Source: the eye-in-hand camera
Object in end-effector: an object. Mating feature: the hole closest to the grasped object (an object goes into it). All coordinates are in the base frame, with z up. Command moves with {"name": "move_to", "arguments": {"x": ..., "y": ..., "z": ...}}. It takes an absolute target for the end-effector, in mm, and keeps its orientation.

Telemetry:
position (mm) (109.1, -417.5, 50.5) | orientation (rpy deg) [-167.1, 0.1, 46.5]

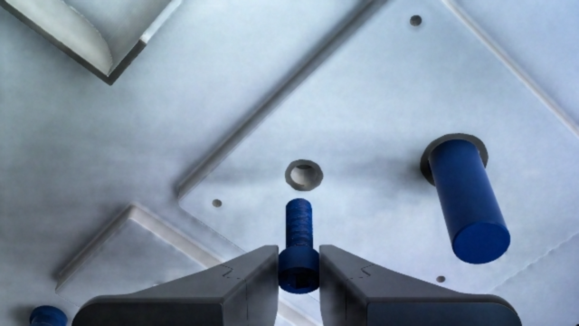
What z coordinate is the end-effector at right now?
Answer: 50.5 mm

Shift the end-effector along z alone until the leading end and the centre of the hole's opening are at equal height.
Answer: {"name": "move_to", "arguments": {"x": 109.1, "y": -417.5, "z": 33.9}}

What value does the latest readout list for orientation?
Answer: [-167.1, 0.1, 46.5]
